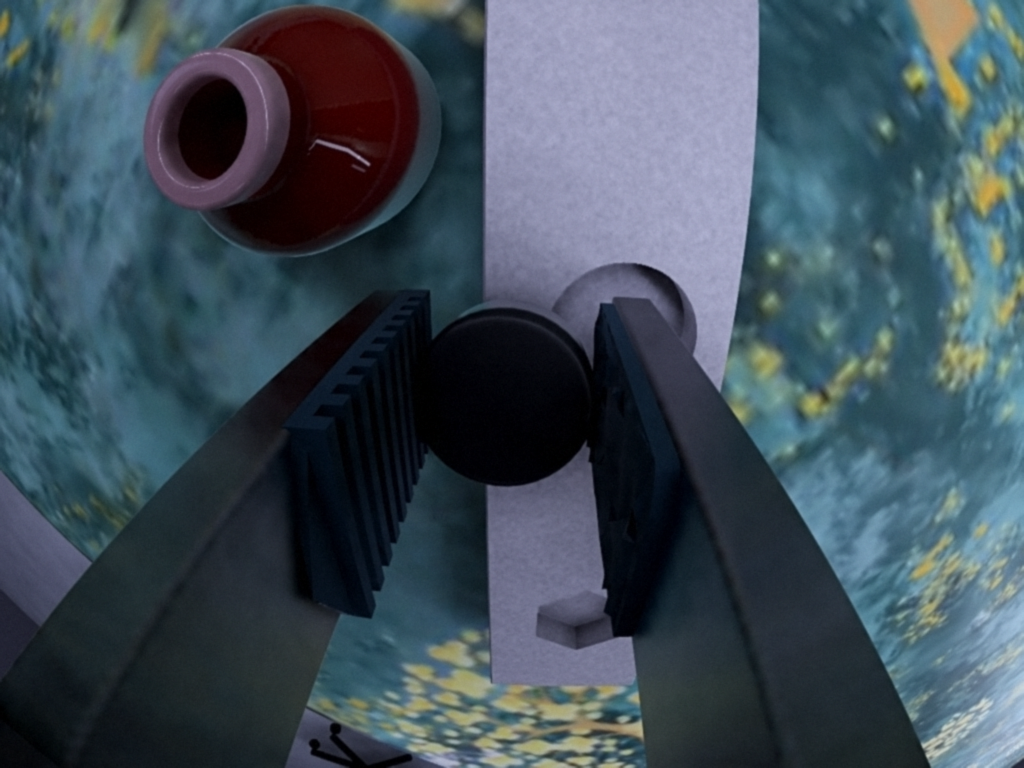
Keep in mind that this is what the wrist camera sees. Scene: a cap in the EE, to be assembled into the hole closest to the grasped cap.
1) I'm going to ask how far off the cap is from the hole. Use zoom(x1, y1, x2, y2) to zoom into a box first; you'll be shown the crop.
zoom(120, 90, 750, 720)
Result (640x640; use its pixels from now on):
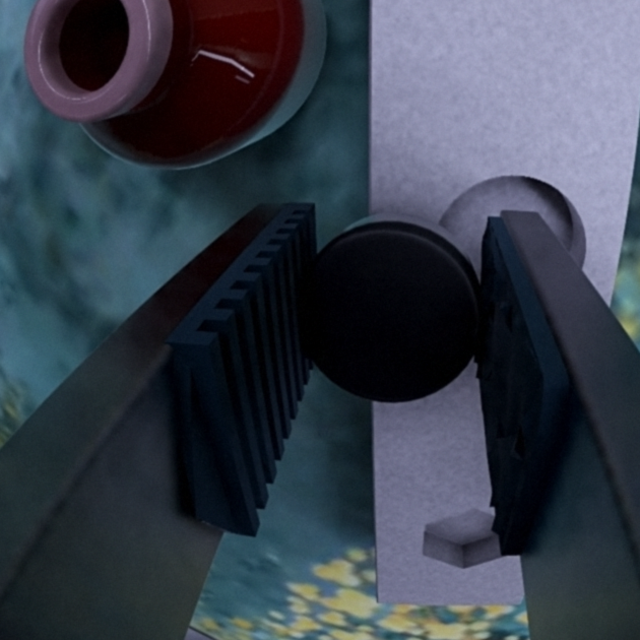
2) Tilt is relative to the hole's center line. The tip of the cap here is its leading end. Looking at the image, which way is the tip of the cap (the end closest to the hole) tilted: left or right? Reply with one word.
left
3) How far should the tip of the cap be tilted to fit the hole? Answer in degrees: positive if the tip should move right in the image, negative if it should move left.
+2°
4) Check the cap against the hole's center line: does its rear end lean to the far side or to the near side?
Near side
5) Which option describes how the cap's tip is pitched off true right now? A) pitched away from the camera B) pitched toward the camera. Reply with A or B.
A
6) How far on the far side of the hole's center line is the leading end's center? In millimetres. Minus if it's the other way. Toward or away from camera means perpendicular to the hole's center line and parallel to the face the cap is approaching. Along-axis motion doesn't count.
1.4
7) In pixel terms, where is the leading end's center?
x=395, y=294
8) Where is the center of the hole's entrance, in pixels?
x=510, y=252
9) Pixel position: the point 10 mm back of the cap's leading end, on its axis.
x=391, y=310
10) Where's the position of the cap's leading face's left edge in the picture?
x=315, y=306
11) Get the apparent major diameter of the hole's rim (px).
155 px
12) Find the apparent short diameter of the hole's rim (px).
144 px
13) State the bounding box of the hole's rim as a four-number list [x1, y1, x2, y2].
[431, 175, 586, 322]
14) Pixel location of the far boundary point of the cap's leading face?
x=408, y=371
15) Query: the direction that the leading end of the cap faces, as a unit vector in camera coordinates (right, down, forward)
[0.05, -0.23, 0.97]
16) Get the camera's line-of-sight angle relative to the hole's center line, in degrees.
23°
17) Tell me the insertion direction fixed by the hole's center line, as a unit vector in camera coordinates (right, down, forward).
[0.05, -0.44, 0.90]
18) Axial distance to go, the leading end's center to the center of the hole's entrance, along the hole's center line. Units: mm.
7.3 mm
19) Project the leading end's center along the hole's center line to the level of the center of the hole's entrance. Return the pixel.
x=397, y=276
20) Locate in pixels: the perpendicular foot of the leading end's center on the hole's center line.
x=518, y=269
